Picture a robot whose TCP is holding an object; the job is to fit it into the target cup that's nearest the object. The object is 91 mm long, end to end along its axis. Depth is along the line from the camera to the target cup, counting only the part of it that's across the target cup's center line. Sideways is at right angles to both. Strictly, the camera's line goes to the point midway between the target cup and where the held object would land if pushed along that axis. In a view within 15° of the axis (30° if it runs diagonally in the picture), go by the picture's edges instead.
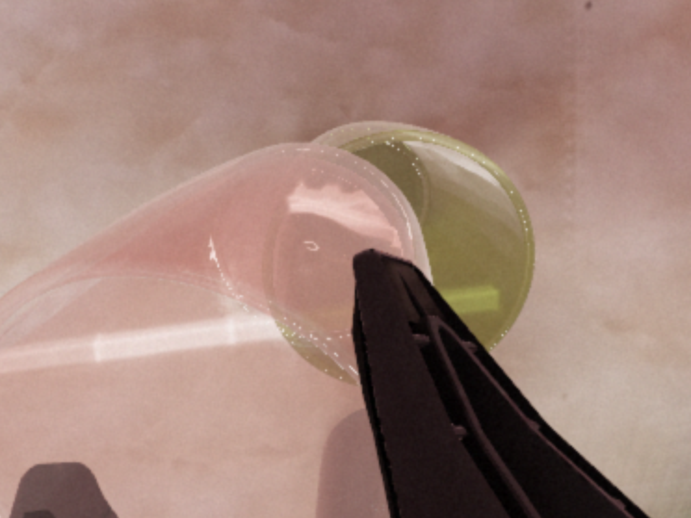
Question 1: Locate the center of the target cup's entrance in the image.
(400, 268)
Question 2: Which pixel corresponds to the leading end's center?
(311, 248)
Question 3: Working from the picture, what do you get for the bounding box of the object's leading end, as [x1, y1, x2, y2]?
[206, 140, 424, 342]
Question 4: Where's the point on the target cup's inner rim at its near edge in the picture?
(352, 151)
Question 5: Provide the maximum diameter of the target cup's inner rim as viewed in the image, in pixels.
260 px
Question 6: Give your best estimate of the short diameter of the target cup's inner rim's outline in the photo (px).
238 px
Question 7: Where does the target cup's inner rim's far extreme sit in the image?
(443, 374)
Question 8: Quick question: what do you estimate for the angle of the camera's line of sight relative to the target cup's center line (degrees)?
23 degrees
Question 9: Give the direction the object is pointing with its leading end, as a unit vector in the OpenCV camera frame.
[0.27, -0.40, 0.88]
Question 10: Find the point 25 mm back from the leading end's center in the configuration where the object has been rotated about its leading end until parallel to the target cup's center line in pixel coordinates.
(319, 280)
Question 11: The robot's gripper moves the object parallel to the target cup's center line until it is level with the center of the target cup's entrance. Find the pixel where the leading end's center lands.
(307, 230)
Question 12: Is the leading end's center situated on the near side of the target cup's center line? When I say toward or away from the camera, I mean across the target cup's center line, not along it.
Yes
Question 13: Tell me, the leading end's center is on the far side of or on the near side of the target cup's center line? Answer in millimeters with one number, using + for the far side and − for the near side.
-22.4
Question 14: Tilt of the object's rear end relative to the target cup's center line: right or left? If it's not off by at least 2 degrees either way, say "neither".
Left
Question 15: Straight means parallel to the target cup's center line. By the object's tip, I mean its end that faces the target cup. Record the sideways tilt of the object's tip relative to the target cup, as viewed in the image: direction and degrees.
Right, 20°
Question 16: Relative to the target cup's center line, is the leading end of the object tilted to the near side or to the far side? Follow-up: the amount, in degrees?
Near side, 1 degree
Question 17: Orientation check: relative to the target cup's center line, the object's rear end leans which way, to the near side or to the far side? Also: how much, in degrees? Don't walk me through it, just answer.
Far side, 1 degree
